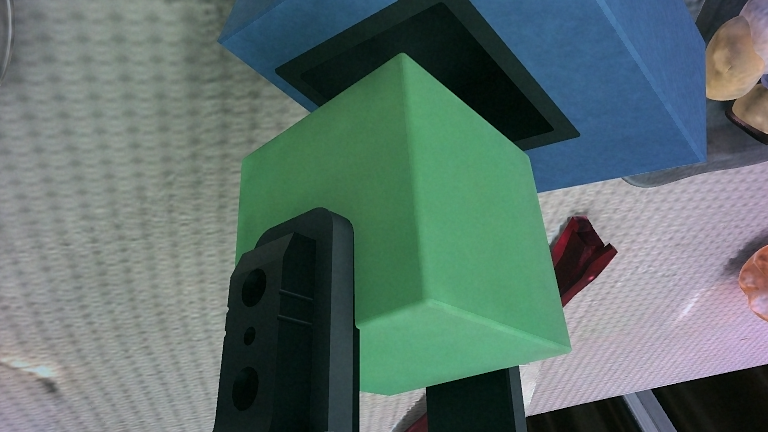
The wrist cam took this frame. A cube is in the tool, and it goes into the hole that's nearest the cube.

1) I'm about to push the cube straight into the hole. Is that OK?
No. Tilt the cube's tail end 16.1° to the left and 4.8° further from the camera, pivoting on its leading end. Move the cube 5 mm to the right and 9 mm further from the camera. Then guide it straight in.
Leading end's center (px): x=389, y=156
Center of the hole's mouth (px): x=425, y=102
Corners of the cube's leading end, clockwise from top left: x=239, y=158, x=402, y=49, x=532, y=155, x=380, y=224
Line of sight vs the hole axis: 53.4°
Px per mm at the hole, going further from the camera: 2.2
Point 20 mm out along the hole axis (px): x=409, y=164
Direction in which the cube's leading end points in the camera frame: [-0.06, -0.88, 0.47]
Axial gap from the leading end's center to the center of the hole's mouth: 25 mm
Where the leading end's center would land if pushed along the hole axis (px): x=410, y=77
